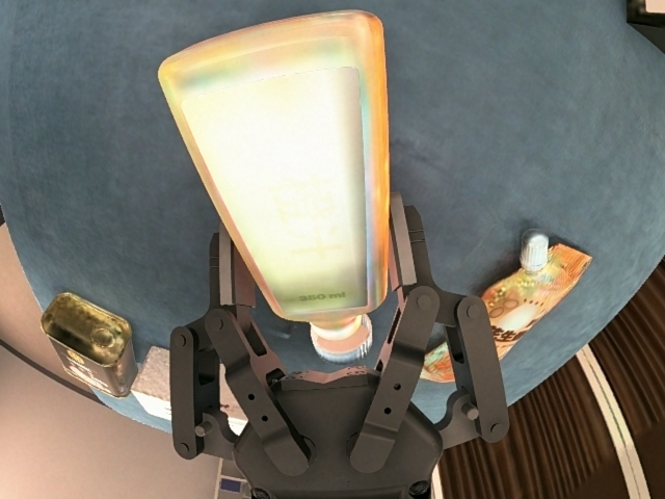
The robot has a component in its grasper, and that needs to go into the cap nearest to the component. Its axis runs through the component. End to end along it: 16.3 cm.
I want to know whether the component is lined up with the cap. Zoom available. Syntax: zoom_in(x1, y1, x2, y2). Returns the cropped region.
zoom_in(220, 60, 540, 380)
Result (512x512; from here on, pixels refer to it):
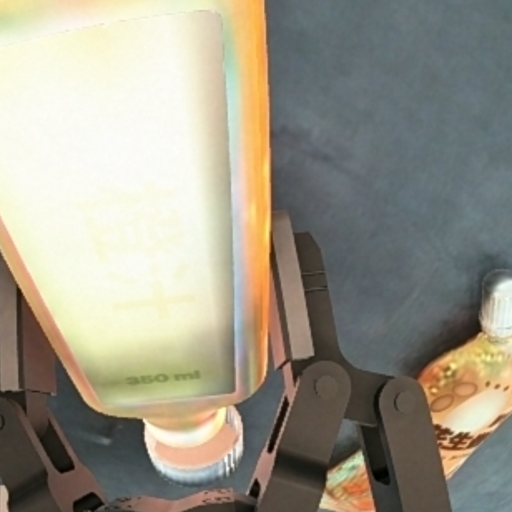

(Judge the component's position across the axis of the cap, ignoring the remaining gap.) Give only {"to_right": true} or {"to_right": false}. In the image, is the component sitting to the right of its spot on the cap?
{"to_right": false}

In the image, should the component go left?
No

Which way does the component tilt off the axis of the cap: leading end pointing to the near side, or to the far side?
far side

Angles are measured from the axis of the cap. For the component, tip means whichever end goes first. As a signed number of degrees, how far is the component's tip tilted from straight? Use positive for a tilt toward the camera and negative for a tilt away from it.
-12°

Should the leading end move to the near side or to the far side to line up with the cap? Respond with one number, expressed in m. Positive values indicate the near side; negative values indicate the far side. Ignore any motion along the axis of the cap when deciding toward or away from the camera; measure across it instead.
+0.0038

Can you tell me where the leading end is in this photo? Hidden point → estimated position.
(184, 410)

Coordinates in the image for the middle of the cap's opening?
(192, 428)

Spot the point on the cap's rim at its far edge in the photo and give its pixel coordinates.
(185, 395)

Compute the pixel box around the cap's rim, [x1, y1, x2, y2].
[148, 394, 237, 465]

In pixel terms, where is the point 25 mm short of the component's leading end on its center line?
(176, 379)

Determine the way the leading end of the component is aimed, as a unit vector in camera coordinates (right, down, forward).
[0.13, 0.65, 0.75]

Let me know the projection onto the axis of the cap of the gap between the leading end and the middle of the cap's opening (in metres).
0.0074

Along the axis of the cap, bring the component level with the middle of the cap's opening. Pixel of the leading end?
(187, 421)

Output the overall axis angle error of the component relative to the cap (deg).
12
